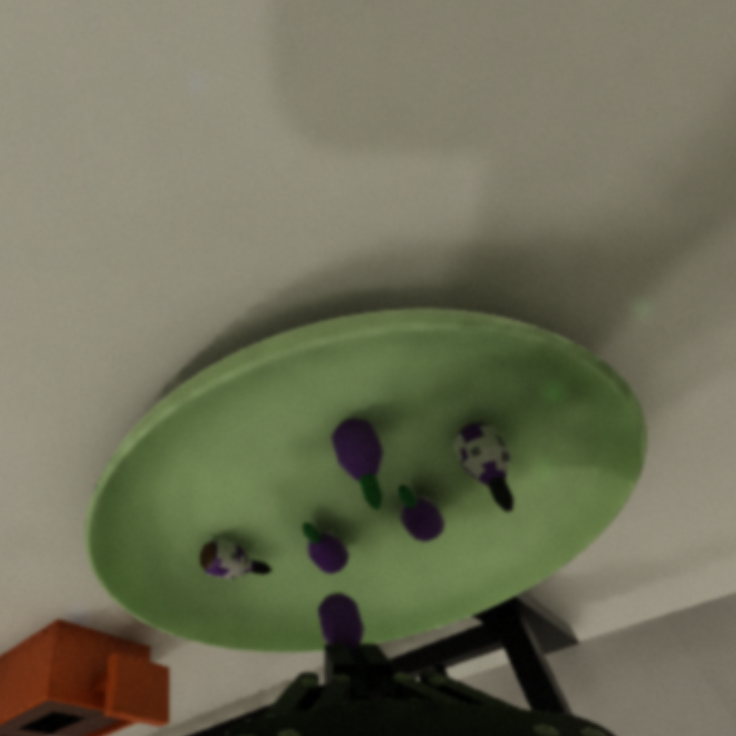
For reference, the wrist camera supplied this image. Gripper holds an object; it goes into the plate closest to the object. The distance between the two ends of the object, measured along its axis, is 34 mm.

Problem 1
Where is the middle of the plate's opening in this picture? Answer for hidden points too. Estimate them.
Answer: (354, 548)
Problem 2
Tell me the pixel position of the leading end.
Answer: (335, 600)
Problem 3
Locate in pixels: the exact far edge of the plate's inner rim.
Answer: (374, 643)
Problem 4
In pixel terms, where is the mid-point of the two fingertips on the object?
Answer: (348, 667)
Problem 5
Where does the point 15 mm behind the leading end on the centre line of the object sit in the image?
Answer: (344, 636)
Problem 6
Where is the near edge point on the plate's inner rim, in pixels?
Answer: (311, 349)
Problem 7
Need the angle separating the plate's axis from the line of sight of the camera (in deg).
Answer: 60°
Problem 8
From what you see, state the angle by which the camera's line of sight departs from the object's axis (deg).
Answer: 58°
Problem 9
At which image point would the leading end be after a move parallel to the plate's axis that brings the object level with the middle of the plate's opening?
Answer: (330, 576)
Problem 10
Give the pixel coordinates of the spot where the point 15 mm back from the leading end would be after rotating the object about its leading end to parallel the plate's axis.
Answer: (344, 638)
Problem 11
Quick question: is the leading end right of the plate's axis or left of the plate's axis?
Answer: Left
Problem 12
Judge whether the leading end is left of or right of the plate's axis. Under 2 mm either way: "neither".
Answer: Left
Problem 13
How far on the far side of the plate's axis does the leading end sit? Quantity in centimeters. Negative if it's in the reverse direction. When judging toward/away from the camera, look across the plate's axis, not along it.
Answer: +1.76
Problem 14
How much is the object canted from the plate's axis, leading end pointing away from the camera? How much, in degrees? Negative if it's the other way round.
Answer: +7
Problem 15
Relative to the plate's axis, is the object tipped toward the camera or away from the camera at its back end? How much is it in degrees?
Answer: Toward, 7°
